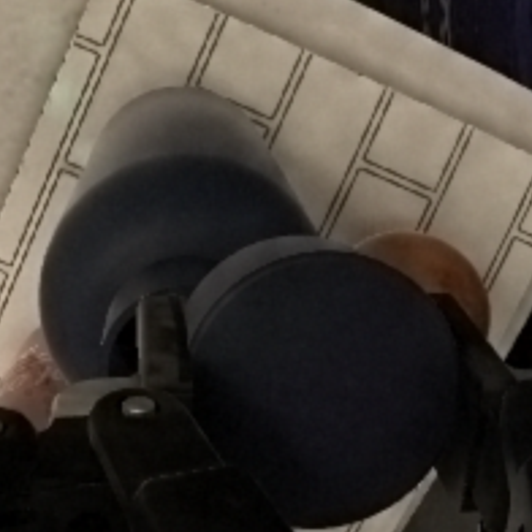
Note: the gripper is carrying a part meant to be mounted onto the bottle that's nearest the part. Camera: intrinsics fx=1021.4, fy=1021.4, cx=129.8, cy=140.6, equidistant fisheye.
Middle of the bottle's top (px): x=188, y=371
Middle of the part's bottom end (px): x=295, y=357
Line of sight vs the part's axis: 15°
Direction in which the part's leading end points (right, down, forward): [0.01, 0.01, 1.00]
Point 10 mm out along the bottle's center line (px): x=189, y=391
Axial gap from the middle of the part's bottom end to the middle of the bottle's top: 27 mm
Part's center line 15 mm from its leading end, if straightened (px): x=305, y=391
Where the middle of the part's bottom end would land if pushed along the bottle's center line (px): x=278, y=307
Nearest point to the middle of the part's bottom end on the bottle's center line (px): x=191, y=429
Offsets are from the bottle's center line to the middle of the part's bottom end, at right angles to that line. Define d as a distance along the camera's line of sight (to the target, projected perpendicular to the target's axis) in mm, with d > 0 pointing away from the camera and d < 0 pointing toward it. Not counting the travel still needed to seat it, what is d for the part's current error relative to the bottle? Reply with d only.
-10
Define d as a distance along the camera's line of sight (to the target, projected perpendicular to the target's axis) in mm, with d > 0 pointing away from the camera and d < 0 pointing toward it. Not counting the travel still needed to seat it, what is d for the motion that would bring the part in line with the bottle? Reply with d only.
10
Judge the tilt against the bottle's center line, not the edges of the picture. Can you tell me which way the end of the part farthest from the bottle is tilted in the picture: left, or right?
Right
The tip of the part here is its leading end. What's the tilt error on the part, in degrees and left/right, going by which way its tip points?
4° left
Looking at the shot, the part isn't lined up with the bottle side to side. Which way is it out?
Right
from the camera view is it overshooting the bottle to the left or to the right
to the right
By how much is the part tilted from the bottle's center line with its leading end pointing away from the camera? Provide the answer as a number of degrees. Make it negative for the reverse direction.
9
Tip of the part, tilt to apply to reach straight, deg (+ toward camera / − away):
9°
